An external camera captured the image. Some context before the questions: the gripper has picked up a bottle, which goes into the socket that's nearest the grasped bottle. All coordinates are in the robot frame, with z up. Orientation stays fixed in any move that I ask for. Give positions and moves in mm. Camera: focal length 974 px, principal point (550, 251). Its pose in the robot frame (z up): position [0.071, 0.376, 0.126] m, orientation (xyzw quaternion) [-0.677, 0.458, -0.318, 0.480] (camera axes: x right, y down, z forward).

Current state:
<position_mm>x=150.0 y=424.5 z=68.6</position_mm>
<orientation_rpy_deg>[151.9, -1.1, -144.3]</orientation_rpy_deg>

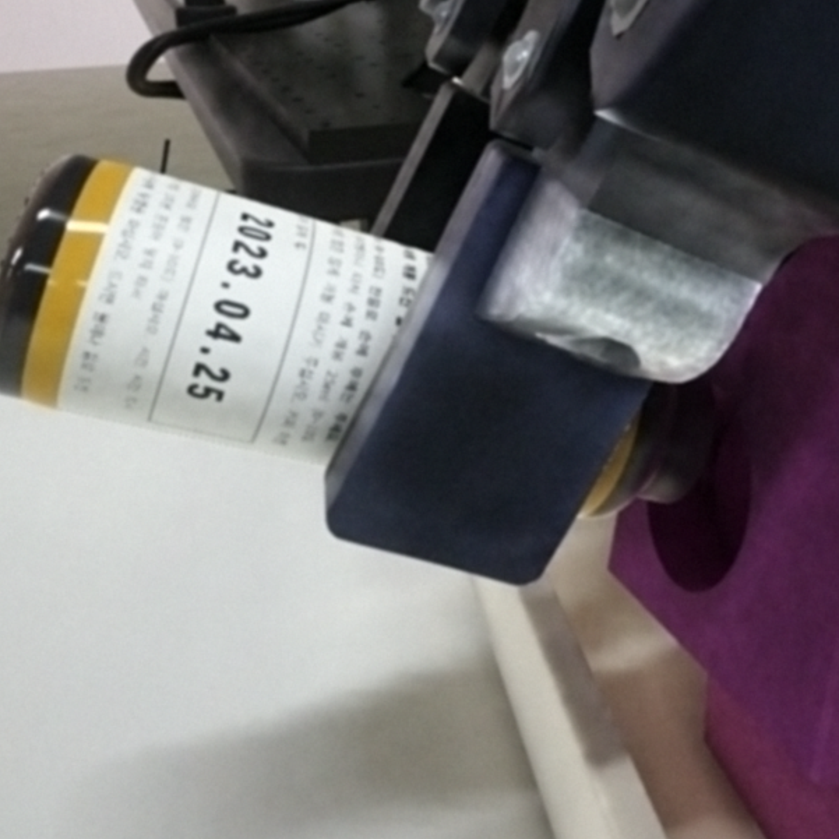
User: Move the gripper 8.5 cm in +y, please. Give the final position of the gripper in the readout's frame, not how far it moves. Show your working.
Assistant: Now at x=150.0 y=424.5 z=68.6
Move by x=0.0 y=85.0 z=0.0
x: 150.0 + 0.0 = 150.0
y: 424.5 + 85.0 = 509.5
z: 68.6 + 0.0 = 68.6
Answer: x=150.0 y=509.5 z=68.6
